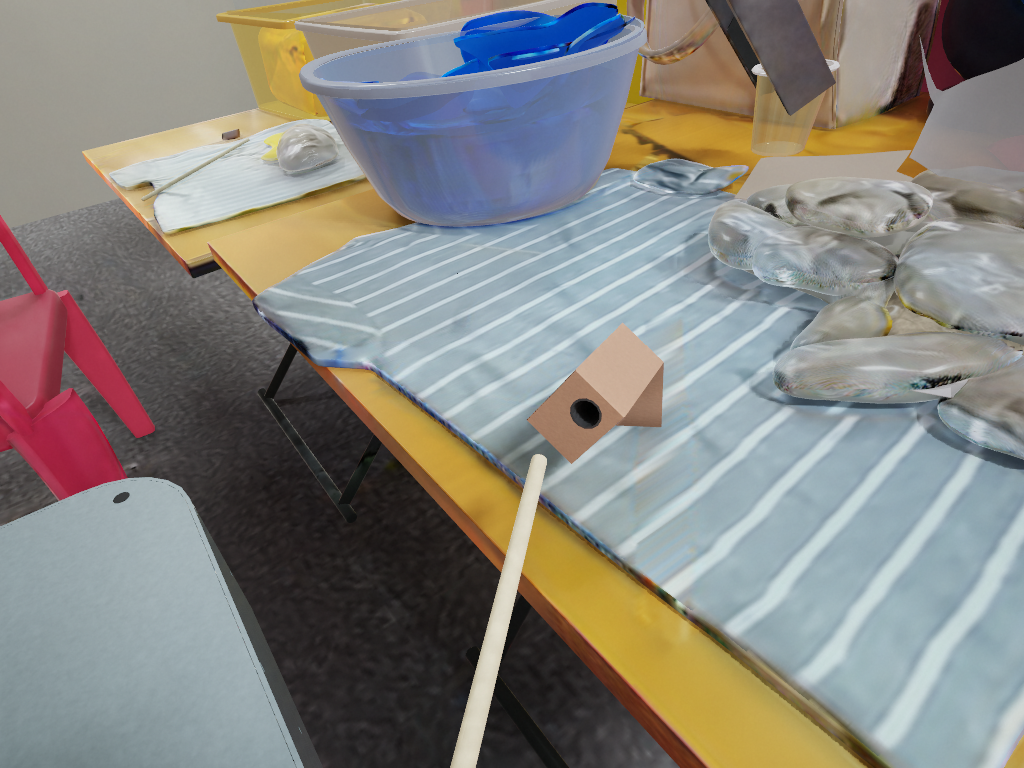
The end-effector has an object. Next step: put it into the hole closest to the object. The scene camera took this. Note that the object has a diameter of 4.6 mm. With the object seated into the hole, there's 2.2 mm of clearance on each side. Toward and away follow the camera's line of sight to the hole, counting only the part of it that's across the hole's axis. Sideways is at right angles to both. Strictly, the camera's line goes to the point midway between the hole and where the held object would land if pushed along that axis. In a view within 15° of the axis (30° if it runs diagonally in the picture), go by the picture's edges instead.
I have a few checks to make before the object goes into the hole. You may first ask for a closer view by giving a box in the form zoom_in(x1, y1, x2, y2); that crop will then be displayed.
zoom_in(440, 380, 630, 570)
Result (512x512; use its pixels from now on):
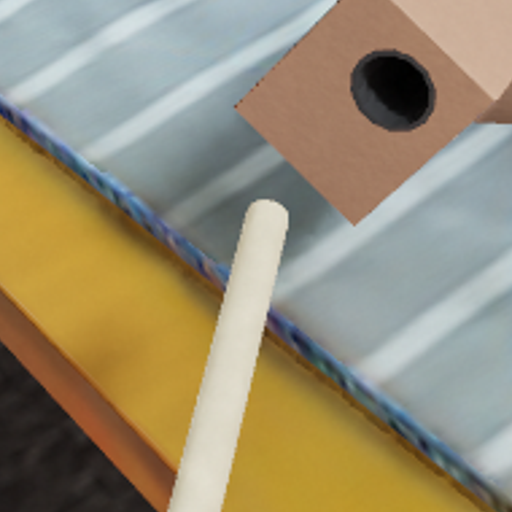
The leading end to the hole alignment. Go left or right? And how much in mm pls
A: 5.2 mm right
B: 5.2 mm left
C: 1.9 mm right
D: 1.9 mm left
C
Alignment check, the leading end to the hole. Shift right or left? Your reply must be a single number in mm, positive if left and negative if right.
-1.9
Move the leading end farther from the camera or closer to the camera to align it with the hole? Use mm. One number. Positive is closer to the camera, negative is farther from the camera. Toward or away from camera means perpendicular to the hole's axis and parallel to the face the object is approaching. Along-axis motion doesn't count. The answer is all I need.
9.7
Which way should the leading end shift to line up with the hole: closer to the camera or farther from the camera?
closer
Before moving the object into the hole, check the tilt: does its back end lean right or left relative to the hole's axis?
right
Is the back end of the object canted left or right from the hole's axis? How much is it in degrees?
right, 18 degrees
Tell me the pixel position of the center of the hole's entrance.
(392, 91)
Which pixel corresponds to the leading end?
(269, 209)
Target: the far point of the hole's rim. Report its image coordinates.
(371, 115)
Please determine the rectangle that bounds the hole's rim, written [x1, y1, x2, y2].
[356, 55, 429, 125]
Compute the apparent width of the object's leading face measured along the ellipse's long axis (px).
42 px
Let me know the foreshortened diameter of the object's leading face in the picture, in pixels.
30 px
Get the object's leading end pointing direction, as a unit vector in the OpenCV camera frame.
[0.20, -0.58, 0.79]
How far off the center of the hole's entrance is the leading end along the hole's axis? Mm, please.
18.8 mm
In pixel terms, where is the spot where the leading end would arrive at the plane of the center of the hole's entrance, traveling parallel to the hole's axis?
(334, 133)
